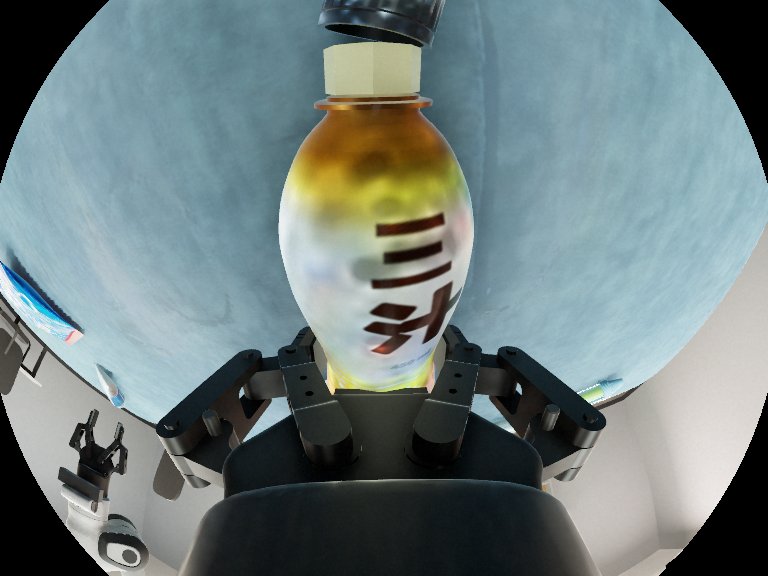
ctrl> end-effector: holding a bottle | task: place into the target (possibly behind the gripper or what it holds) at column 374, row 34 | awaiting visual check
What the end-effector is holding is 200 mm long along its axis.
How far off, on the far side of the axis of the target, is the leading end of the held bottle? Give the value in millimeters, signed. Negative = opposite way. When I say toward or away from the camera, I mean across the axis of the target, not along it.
-2.3
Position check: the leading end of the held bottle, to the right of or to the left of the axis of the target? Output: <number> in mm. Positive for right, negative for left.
+0.2
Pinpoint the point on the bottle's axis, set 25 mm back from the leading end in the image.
(373, 130)
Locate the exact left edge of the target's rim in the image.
(324, 27)
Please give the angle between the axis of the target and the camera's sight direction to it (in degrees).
82.2
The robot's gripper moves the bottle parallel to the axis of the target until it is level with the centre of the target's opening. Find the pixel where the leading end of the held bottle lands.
(375, 33)
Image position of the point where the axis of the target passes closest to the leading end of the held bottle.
(371, 46)
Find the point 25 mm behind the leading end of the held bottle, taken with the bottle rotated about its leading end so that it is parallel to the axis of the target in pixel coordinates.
(352, 129)
